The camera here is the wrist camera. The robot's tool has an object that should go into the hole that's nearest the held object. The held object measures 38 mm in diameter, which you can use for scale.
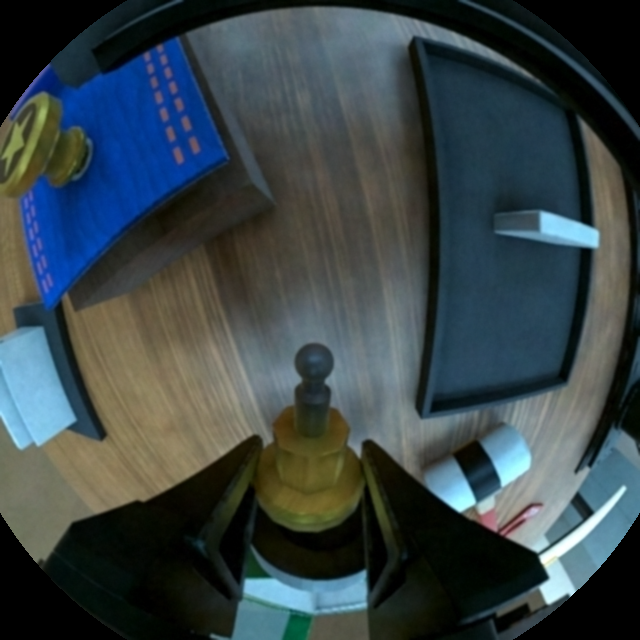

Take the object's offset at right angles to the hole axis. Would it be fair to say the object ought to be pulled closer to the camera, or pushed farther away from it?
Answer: pushed
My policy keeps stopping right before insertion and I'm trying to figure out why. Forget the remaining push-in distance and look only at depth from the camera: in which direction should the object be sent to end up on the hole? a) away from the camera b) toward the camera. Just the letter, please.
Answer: a
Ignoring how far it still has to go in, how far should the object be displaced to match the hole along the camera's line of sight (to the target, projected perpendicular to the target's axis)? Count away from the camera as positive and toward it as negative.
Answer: +4.1 mm
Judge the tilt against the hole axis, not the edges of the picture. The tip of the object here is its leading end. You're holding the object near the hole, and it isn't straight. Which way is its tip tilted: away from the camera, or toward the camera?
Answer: away
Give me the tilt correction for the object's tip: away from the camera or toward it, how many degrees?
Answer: Toward the camera, 9°
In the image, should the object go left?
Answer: No
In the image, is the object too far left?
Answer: Yes
